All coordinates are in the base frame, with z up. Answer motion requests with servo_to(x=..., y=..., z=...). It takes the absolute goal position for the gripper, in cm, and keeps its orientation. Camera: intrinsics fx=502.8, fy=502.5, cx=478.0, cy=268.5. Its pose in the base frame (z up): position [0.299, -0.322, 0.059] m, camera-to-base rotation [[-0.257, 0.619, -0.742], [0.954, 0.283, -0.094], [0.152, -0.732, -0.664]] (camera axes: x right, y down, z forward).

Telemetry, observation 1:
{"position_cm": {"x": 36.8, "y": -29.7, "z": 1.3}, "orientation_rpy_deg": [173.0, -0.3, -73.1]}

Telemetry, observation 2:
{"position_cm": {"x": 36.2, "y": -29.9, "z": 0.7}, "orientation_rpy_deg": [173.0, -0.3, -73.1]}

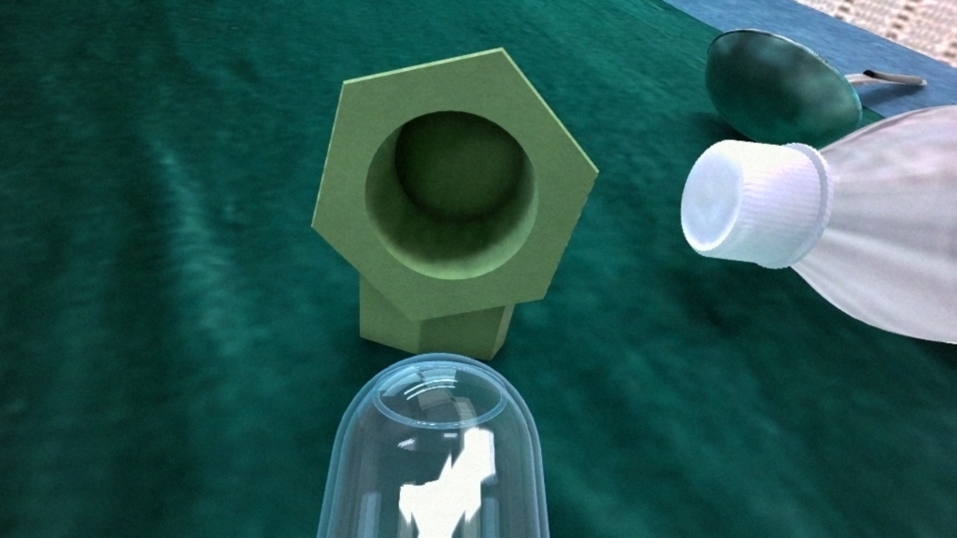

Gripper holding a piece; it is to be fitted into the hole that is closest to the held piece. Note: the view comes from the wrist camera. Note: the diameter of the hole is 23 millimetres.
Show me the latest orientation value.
[173.0, -0.3, -73.1]
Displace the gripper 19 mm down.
servo_to(x=36.2, y=-29.9, z=-1.2)
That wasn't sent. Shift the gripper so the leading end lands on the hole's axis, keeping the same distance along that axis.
servo_to(x=35.9, y=-30.1, z=1.8)
